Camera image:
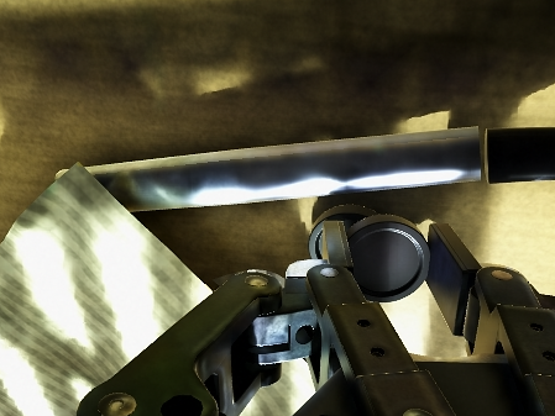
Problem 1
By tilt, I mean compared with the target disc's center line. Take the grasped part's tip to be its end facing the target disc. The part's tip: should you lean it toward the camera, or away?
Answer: toward

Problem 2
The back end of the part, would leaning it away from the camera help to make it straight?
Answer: Yes

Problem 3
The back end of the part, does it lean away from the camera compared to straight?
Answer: No

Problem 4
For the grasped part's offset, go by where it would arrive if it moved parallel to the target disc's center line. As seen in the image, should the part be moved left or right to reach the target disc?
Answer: Left

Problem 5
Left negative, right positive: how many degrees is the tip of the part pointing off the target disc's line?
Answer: -11°

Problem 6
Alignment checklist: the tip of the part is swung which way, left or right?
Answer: left

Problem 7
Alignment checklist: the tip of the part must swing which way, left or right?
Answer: right

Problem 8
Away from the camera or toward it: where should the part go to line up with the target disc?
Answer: Away from it

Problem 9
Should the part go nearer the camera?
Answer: No
